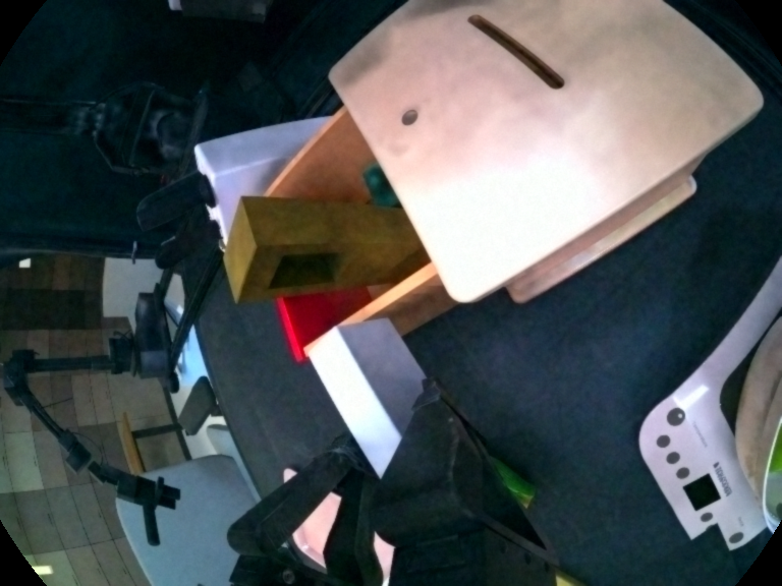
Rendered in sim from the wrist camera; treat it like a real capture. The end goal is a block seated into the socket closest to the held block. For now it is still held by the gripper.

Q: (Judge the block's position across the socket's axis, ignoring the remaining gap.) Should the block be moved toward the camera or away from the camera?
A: toward the camera
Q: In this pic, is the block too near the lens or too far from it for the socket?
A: Too far
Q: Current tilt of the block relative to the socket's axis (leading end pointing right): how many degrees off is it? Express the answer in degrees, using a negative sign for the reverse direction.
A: -3
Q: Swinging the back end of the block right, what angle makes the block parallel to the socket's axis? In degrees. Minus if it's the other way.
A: -3
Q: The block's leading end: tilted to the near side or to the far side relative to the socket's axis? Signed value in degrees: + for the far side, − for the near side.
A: 0
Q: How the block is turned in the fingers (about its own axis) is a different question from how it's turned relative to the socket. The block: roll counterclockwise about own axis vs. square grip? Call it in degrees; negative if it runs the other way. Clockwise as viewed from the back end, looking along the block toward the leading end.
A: 9
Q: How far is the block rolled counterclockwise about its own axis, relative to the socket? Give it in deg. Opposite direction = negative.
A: -12
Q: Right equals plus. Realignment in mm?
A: -2.4 mm
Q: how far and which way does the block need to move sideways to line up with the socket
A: 2.4 mm left
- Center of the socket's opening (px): (313, 270)
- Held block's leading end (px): (349, 334)
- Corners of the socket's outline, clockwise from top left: (283, 255), (358, 251), (336, 281), (267, 289)
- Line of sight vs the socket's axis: 60°
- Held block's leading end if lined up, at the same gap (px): (343, 333)
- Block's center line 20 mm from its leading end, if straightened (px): (370, 374)
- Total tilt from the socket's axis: 3°
